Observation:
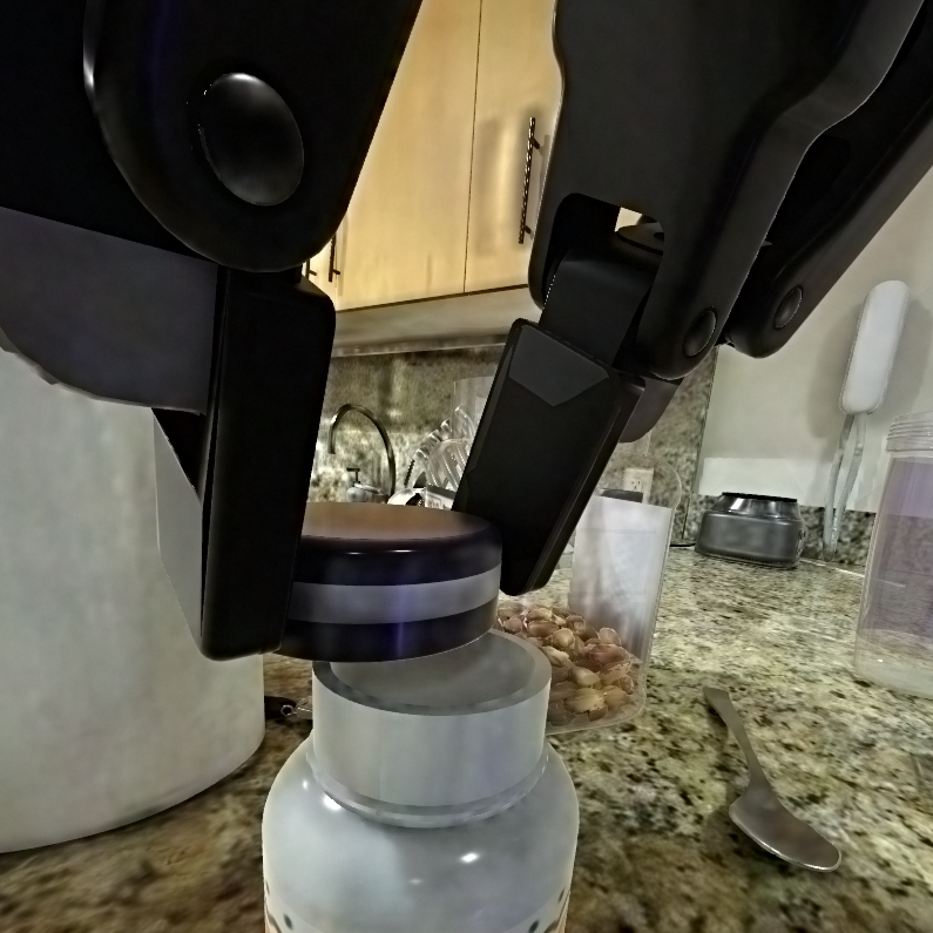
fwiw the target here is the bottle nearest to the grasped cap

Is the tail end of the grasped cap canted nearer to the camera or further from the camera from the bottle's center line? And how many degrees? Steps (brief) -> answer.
If it were straight, the grasped cap would be seen about 72° from end-on
It's seen about 71° from end-on
Its tail end leans 72 - 71 = 1° nearer to the camera, so its bottom points further from the camera
Answer: Nearer, 1°
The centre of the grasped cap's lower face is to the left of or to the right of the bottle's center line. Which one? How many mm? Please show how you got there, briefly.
Bottom at x=370, y=610, bottle at x=436, y=657
Gap along the axis ≈ 5.7 mm
Pushed straight on, it lands at x=369, y=644
Its miss has a component of 67.2 px to the left
Scale that way ≈ 6.48 px/mm
Offset = 67.2 / 6.48 = 10.4 mm
Answer: Left, 10.4 mm
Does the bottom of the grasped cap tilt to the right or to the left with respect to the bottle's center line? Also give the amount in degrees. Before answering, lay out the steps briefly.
Bottom at x=370, y=610
10 mm back along its center line: x=370, y=548
If it were straight, that would be at x=371, y=548
The difference has a component of 1.2 px to the left
At about 6.82 px/mm, that's 1.2 / 6.82 = 0.2 mm
Its tail end leans asin(0.2 / 10) = 1° that way, so its bottom points to the right
Answer: Right, 1°
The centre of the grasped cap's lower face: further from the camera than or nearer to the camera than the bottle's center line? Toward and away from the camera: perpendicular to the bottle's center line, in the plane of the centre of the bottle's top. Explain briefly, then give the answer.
Bottom at x=370, y=610, bottle at x=436, y=657
Gap along the axis ≈ 5.7 mm
Pushed straight on, it lands at x=369, y=644
Its miss has a component of 11.3 px further from the camera
Scale that way ≈ 2.43 px/mm
Offset = 11.3 / 2.43 = 4.7 mm
Answer: Further
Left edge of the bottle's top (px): x=313, y=655
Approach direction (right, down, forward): [-0.08, 0.97, 0.25]
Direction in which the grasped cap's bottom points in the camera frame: [-0.07, 0.96, 0.27]
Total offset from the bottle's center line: 11.4 mm
